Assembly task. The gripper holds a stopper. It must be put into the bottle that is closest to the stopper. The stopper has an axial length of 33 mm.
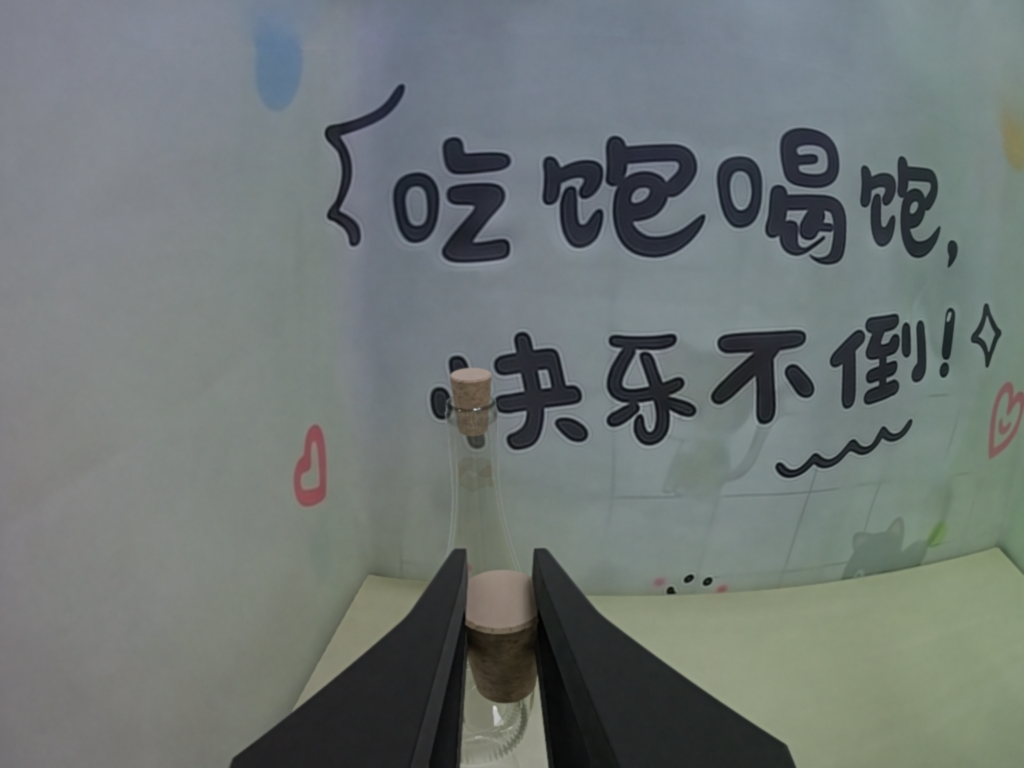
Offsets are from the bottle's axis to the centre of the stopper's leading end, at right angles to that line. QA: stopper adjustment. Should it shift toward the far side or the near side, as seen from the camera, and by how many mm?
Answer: Near side, 4 mm

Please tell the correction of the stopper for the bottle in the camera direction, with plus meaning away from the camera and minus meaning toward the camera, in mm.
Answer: -4 mm

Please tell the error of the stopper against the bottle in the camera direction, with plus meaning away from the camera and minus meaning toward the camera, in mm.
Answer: +4 mm

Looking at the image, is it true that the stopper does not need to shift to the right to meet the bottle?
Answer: Yes

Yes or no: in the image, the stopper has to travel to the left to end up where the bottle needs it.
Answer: Yes

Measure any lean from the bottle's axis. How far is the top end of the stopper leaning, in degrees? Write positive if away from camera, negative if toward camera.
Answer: +4°

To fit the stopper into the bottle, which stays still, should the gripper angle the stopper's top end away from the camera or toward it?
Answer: Angle the top end 4 degrees toward the camera.

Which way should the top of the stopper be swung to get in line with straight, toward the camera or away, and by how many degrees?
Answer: Toward the camera, 4°
